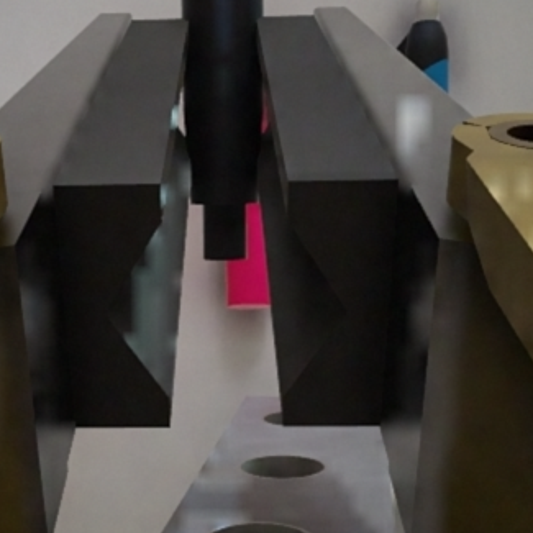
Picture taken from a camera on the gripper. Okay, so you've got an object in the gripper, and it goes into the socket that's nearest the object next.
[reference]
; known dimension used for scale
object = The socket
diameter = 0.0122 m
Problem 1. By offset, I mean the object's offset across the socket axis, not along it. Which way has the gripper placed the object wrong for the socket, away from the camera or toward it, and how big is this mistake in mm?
Toward the camera, 7 mm.
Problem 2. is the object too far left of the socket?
yes
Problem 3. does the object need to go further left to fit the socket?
no
